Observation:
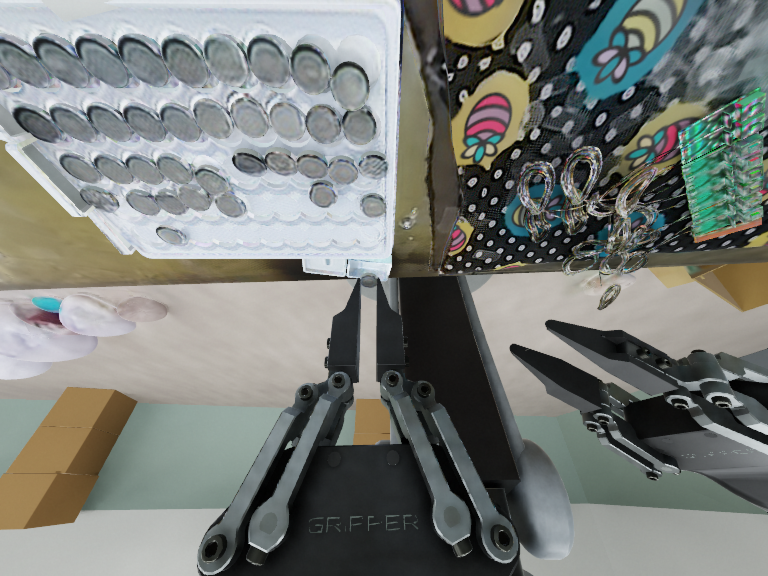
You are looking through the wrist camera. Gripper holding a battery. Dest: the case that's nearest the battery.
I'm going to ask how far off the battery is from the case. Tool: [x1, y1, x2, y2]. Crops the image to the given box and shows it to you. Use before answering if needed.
[330, 220, 430, 320]
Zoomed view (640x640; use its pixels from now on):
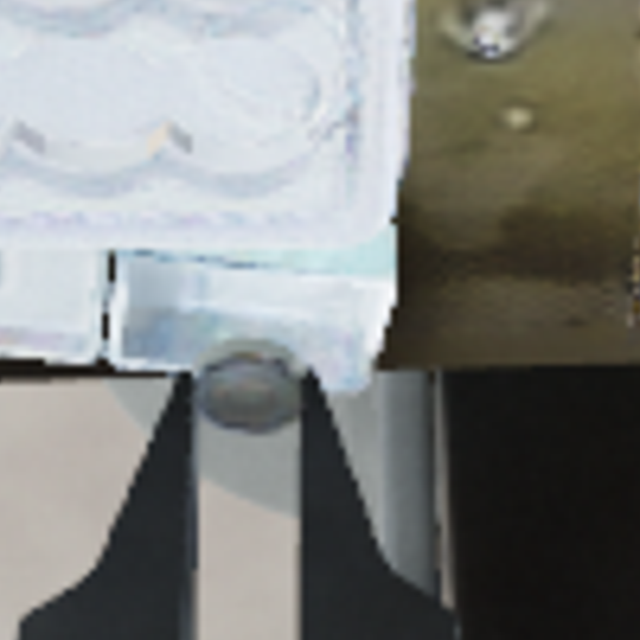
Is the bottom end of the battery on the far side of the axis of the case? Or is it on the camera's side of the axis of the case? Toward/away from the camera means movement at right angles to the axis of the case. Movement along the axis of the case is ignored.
camera's side
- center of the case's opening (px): (247, 324)
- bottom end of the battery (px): (249, 373)
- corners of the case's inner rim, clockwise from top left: (130, 256), (384, 288), (354, 386), (117, 358)
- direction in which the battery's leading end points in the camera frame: [-0.02, -0.76, 0.65]
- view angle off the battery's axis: 47 deg
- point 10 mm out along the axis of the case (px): (244, 402)
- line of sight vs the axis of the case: 49 deg
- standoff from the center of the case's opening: 9.6 mm
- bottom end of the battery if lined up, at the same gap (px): (244, 399)
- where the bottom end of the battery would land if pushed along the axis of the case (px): (252, 298)
